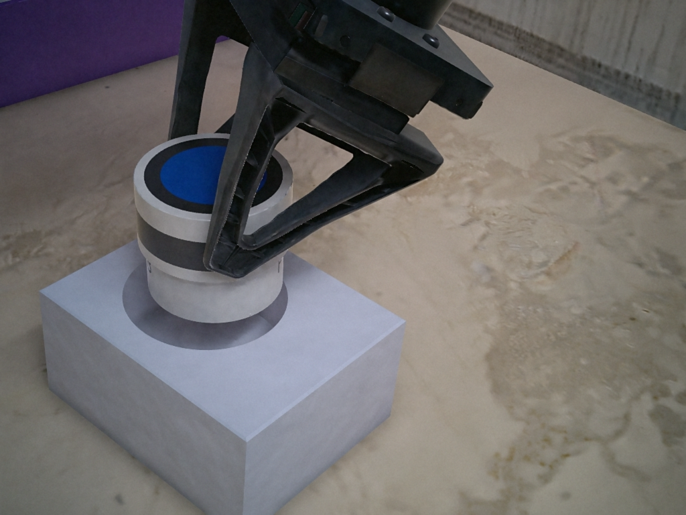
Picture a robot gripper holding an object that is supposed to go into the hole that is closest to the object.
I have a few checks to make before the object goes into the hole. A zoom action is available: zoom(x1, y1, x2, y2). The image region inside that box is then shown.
zoom(70, 120, 400, 450)
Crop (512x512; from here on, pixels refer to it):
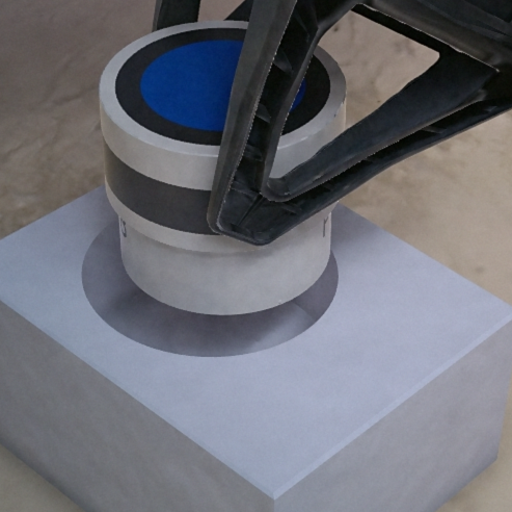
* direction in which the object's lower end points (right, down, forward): [-0.06, 0.79, 0.61]
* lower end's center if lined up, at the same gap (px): (211, 262)
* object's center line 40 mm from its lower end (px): (223, 107)
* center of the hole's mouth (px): (211, 270)
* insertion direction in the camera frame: [-0.09, 0.79, 0.60]
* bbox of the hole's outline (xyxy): [81, 193, 337, 357]

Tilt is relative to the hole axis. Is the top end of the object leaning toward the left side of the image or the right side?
Left side

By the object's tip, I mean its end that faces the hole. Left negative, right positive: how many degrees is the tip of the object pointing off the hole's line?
2°

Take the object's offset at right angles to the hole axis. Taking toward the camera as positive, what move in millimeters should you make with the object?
5 mm

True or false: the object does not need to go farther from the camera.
True
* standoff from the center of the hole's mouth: 3 mm
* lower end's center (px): (226, 247)
